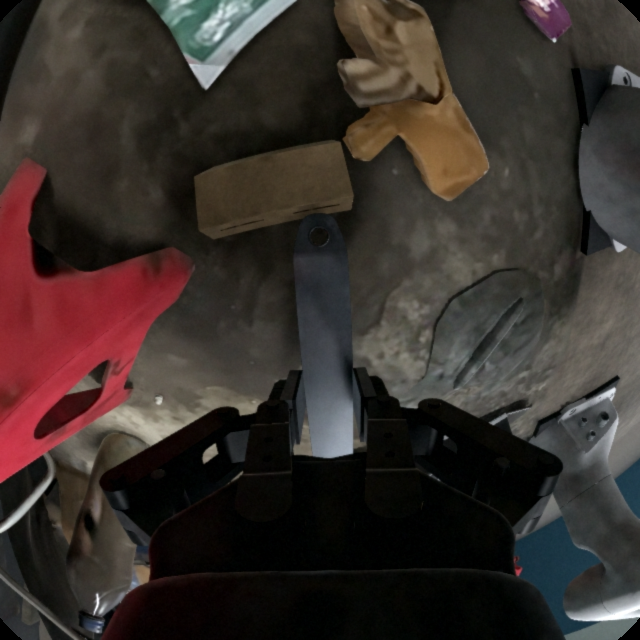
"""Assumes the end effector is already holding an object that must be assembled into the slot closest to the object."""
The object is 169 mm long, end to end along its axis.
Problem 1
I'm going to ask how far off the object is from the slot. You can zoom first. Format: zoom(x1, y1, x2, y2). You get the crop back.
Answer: zoom(270, 180, 470, 380)
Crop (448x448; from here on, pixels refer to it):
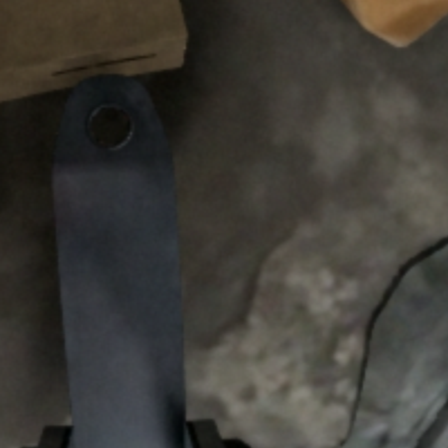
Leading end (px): [106, 74]
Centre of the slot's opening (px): [103, 64]
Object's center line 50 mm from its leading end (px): [121, 307]
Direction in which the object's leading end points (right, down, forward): [-0.07, -0.98, -0.20]
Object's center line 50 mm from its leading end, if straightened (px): [151, 308]
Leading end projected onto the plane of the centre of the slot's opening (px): [103, 60]
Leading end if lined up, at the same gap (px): [106, 77]
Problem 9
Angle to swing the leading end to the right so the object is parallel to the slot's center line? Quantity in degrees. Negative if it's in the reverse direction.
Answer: -7
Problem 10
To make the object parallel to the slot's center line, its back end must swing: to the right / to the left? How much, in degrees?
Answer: Right, 7 degrees
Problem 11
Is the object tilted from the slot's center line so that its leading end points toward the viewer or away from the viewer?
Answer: Toward
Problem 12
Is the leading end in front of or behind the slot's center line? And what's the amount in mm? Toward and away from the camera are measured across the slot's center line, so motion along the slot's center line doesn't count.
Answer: In front, 2.0 mm
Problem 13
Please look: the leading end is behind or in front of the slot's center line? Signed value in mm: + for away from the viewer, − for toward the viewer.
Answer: -2.0
